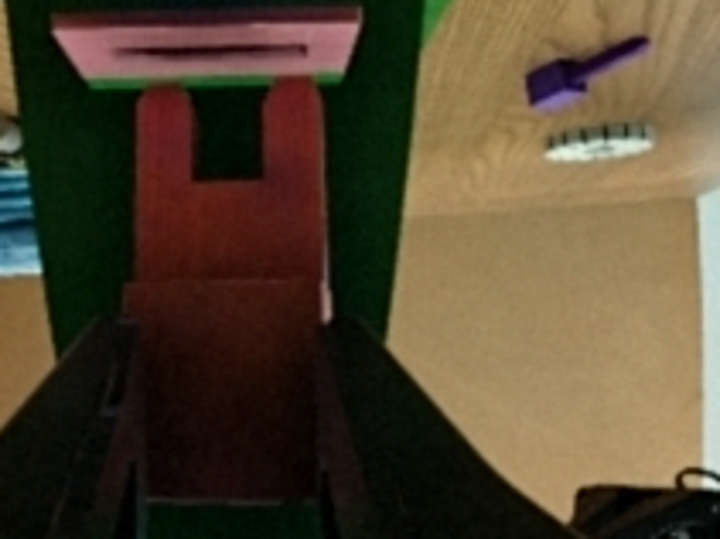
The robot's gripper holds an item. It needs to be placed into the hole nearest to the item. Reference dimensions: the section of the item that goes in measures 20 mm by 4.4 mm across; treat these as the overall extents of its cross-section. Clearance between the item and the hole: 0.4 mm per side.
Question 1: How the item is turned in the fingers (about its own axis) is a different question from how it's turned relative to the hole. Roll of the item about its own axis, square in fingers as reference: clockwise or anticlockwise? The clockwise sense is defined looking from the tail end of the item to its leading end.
Anticlockwise
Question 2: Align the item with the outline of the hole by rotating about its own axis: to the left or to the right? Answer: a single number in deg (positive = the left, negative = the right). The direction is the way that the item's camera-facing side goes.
-7
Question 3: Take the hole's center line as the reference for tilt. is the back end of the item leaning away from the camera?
no
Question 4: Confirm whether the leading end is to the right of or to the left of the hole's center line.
Right
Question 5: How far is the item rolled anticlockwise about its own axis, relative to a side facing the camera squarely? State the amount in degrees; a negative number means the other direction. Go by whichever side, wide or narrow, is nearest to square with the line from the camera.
8
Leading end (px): (229, 82)
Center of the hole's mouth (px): (209, 53)
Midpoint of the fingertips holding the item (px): (229, 363)
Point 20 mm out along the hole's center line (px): (212, 233)
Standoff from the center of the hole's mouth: 3.2 mm
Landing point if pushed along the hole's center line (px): (229, 54)
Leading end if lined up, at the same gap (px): (210, 81)
